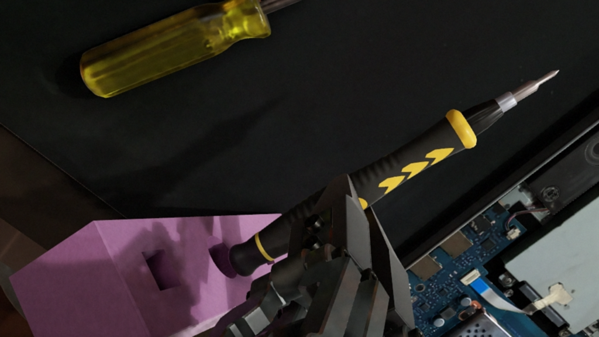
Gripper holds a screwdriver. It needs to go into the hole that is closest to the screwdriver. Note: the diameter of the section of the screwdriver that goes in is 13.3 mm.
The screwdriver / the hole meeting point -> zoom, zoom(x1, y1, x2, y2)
zoom(190, 217, 310, 337)
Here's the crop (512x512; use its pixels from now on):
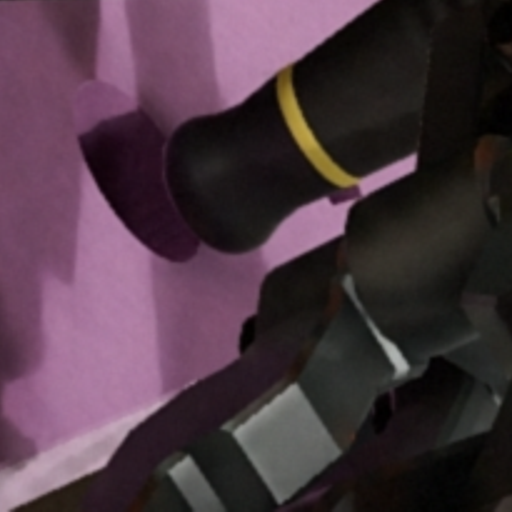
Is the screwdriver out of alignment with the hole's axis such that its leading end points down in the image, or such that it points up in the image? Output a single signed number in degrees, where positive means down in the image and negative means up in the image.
0
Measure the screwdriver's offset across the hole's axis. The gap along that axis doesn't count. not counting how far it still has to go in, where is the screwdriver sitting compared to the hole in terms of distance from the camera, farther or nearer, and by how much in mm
farther, 4.4 mm
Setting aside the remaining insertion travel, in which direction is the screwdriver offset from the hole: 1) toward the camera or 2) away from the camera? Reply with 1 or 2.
2
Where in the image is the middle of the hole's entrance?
(138, 170)
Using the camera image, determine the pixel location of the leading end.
(193, 201)
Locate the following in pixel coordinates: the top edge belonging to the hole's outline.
(85, 81)
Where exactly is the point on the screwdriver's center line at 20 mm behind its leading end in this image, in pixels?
(376, 91)
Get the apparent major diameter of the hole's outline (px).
206 px
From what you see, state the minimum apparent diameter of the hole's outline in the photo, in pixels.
83 px
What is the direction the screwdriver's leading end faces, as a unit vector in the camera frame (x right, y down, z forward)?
[-0.82, 0.52, 0.23]
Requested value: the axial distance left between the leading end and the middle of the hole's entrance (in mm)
1.1 mm
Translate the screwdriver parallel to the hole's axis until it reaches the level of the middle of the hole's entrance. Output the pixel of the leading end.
(183, 207)
